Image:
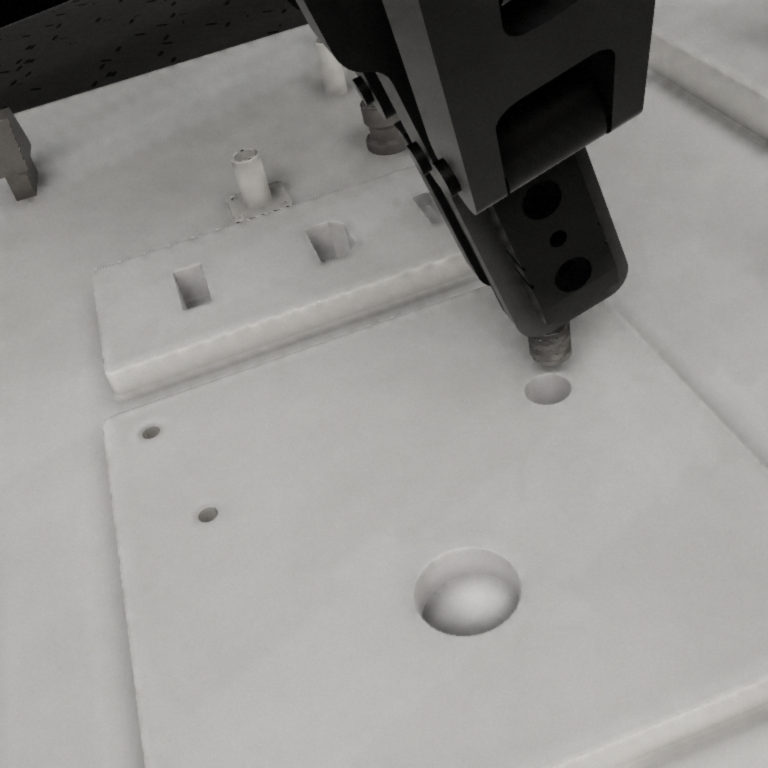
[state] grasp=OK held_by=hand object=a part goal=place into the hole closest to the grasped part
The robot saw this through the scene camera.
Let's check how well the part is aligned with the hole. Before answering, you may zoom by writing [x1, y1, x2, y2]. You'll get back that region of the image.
[490, 280, 620, 410]
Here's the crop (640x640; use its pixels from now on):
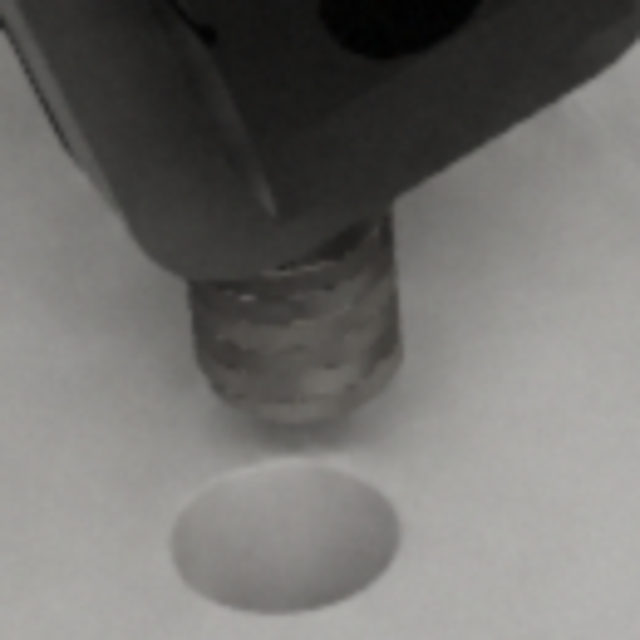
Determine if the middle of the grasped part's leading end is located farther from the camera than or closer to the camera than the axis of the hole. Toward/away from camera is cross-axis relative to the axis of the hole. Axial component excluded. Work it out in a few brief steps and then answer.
Bottom at (298, 356), hole at (284, 534)
Gap along the axis ≈ 4.4 mm
Pushed straight in, it lands at (307, 438)
Its miss has a component of 92.9 px farther from the camera
Scale that way ≈ 16.23 px/mm
Offset = 92.9 / 16.23 = 5.7 mm
So: farther
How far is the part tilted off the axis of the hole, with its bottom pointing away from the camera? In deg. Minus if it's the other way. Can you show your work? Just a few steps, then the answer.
If it were straight, the part would be seen about 51° from end-on
It's seen about 51° from end-on
Its back end leans 51 - 51 = 0°
So: 0
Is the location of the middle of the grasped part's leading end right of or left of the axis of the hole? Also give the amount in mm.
right, 1.3 mm
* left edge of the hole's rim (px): (170, 545)
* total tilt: 0°
